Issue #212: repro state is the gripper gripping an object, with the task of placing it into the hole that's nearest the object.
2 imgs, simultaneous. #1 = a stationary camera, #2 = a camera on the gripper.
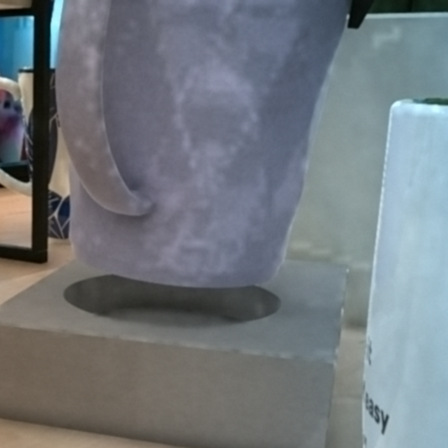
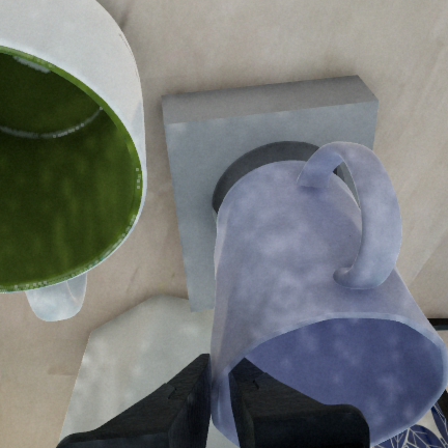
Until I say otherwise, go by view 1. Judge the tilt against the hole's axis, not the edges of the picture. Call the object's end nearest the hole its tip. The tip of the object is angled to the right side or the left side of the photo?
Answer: It is angled to the left side.
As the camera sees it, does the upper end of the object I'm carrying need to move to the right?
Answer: No
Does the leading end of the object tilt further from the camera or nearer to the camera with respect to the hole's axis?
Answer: Further
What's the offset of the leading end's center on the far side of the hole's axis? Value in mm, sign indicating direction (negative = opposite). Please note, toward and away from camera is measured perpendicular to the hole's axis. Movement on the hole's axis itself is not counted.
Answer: +1
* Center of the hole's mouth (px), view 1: (170, 295)
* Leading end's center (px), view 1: (173, 258)
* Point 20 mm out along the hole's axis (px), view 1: (173, 237)
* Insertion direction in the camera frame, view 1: [0.00, 0.96, 0.28]
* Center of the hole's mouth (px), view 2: (279, 199)
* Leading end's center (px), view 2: (285, 216)
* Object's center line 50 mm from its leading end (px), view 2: (304, 288)
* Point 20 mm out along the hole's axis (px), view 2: (288, 223)
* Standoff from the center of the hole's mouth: 13 mm
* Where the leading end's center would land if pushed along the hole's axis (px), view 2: (279, 200)
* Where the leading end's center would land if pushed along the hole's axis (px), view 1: (171, 295)
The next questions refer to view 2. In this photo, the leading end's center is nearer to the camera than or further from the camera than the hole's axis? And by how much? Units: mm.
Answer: Further, 1 mm
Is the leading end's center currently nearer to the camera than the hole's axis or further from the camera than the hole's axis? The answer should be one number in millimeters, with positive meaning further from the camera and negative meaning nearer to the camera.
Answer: +1
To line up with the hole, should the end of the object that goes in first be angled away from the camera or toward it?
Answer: toward
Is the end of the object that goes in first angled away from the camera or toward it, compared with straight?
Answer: away
